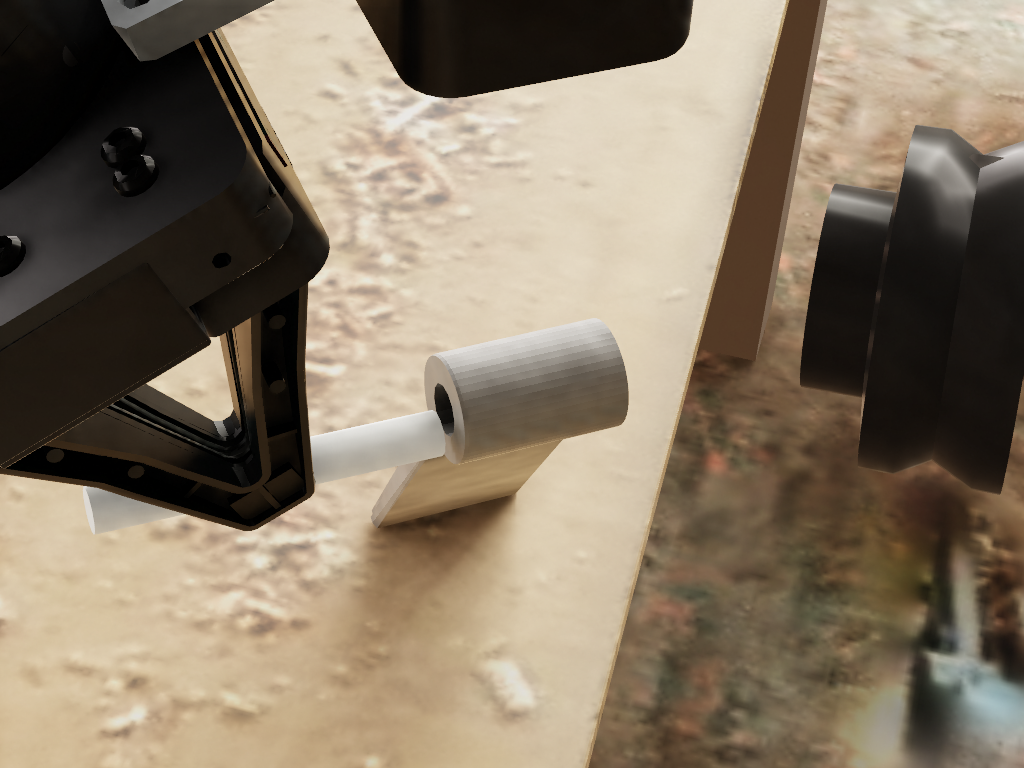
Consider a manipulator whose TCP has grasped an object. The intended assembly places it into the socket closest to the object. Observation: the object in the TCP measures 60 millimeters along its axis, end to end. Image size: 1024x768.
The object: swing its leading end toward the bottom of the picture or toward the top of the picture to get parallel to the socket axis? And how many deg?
Up, 1°
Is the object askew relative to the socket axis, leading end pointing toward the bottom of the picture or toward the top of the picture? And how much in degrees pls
Down, 1°
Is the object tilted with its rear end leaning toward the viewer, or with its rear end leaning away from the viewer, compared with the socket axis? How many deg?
Away, 1°
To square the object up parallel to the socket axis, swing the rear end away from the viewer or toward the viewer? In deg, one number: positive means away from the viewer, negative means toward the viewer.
-1
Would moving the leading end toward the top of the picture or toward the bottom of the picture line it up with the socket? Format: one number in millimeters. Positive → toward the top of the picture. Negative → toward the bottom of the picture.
3.6
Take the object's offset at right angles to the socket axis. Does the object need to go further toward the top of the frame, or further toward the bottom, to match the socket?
Further toward the top
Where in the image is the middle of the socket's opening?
(444, 409)
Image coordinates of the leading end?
(437, 432)
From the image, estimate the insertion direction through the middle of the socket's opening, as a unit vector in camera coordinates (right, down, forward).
[0.92, -0.21, 0.33]
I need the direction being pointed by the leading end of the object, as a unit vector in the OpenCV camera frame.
[0.93, -0.20, 0.31]
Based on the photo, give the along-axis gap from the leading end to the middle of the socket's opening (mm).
2.7 mm
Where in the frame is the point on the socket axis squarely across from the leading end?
(429, 413)
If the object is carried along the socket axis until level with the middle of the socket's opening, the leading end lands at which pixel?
(452, 429)
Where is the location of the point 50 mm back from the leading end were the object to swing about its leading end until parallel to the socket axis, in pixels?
(151, 500)
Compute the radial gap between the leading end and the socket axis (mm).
4.1 mm
